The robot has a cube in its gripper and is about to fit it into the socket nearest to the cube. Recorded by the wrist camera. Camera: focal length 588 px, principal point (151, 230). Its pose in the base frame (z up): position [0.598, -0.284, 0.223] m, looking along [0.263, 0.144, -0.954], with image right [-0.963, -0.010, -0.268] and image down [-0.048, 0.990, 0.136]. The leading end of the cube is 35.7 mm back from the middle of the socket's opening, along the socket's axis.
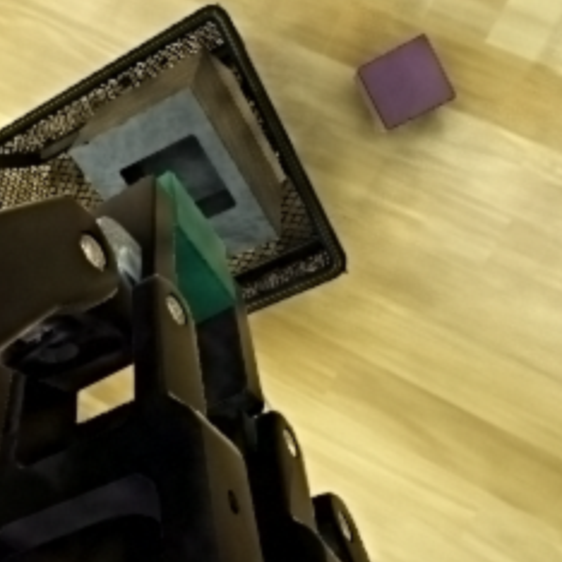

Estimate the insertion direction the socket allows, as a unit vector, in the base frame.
[0.07, -0.43, -0.90]

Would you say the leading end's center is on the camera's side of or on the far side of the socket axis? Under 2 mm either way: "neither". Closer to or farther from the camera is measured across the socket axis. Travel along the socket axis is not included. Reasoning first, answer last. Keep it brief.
Leading end at (155, 232), socket at (177, 188)
Gap along the axis ≈ 35.7 mm
Pushed straight in, it lands at (176, 166)
Its miss has a component of 20.9 px towards the camera
Scale that way ≈ 2.87 px/mm
Offset = 20.9 / 2.87 = 7.3 mm
So: camera's side

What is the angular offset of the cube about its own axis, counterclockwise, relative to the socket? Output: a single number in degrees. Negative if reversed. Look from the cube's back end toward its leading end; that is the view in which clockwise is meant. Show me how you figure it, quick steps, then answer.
Across its leading end, its midline runs from (114, 256) to (198, 207)
Matched to the socket, that would run from (113, 255) to (199, 208)
So it's rolled about 1° counterclockwise
So: 1

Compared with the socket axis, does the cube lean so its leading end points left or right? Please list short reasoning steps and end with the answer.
Leading end at (155, 232)
10 mm back along its center line: (157, 254)
If it were straight, that would be at (148, 255)
The difference has a component of 8.0 px right
At about 4.24 px/mm, that's 8.0 / 4.24 = 1.9 mm
Its back end leans asin(1.9 / 10) = 11° that way, so its leading end points left
So: left

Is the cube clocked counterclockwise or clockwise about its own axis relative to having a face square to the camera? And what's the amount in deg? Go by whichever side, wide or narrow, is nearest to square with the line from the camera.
counterclockwise, 30 deg

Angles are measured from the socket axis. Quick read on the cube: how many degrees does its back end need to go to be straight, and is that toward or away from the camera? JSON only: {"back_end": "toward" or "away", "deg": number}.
{"back_end": "away", "deg": 5}

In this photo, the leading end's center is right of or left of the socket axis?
left

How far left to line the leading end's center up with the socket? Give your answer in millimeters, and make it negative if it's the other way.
-2.4

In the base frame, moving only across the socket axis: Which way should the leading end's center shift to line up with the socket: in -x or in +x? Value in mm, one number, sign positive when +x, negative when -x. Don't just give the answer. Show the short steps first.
Move right ≈ 2.4 mm, along [-0.94, 0.27, -0.20]
Move away from the camera ≈ 7.3 mm, along [0.33, 0.86, -0.39]
x: 2.4 × -0.94 + 7.3 × 0.33 = 0.2 mm
So: 0.2

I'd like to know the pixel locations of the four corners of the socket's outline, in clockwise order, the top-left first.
(117, 171), (193, 133), (238, 205), (163, 237)

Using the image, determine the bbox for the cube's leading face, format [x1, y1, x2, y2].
[84, 168, 224, 289]

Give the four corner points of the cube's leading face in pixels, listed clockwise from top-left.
(84, 221), (170, 168), (224, 243), (142, 289)

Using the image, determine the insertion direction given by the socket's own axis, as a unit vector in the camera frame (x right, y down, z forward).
[0.18, -0.55, 0.81]

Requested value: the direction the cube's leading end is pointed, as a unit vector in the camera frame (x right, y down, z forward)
[-0.03, -0.52, 0.85]
